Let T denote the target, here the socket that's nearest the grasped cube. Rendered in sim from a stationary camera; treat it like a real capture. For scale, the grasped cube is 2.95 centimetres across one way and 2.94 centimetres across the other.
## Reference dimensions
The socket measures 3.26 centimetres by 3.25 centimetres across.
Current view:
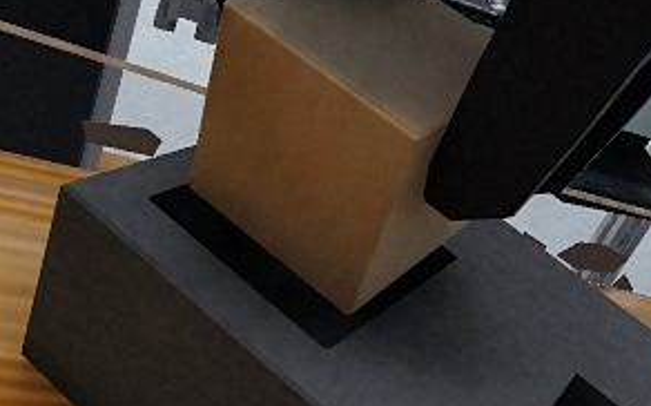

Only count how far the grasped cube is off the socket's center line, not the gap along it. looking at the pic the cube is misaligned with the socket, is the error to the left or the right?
to the right
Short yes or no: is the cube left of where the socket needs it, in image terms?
No
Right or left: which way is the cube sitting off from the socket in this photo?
right
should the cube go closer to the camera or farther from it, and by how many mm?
closer to the camera, 2.7 mm
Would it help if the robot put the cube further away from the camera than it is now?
No
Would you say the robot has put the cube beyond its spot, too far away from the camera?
Yes
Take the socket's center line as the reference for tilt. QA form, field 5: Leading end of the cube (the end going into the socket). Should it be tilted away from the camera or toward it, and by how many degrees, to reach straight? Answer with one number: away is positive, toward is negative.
-6.6°
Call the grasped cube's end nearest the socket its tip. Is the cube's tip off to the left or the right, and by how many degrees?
The right, 3.8°
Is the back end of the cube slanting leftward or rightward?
It slants leftward.
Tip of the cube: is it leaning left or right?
Right.
